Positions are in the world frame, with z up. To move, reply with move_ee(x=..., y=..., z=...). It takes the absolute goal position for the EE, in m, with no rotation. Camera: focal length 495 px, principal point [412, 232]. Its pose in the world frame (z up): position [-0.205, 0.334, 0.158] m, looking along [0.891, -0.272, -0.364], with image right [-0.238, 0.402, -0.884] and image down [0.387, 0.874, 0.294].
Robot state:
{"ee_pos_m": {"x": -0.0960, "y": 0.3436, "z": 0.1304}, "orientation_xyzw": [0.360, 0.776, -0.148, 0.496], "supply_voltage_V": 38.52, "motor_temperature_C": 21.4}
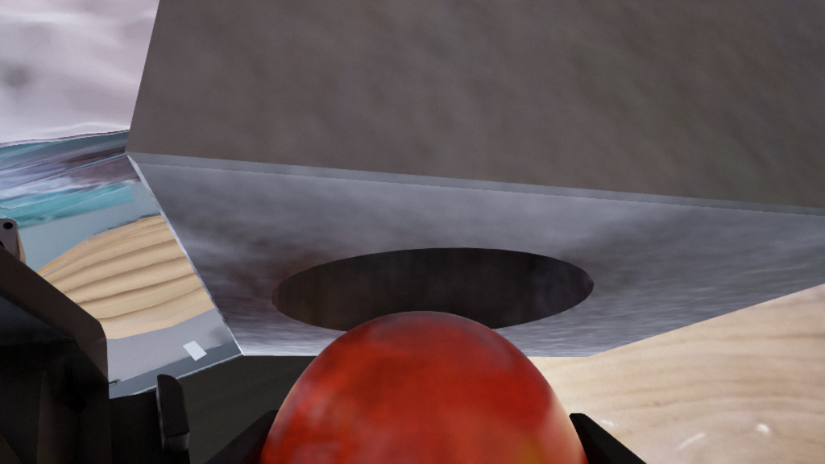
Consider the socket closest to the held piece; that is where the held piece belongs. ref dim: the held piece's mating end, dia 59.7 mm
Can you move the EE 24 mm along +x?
move_ee(x=-0.0720, y=0.3436, z=0.1304)

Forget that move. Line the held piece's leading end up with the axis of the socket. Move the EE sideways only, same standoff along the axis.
move_ee(x=-0.0943, y=0.3450, z=0.1271)
